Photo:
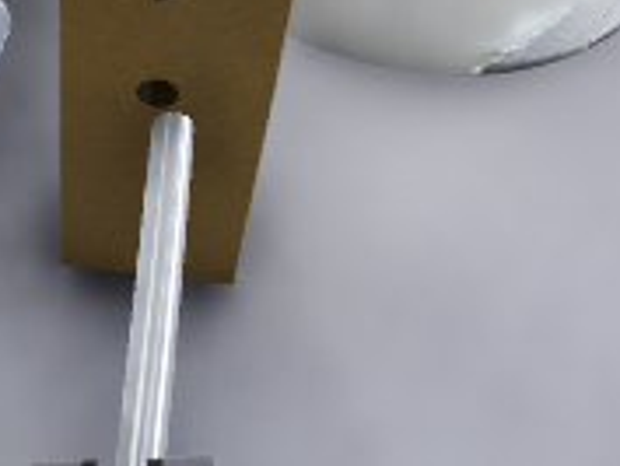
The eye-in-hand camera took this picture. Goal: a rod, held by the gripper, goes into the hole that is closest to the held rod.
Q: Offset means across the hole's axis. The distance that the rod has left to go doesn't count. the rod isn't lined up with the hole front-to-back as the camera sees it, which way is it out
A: forward, toward the camera
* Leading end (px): (173, 125)
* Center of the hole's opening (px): (157, 93)
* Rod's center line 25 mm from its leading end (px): (158, 277)
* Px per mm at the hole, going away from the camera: 4.4
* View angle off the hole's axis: 50 degrees
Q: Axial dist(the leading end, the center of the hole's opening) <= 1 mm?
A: No
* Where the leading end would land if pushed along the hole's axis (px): (177, 86)
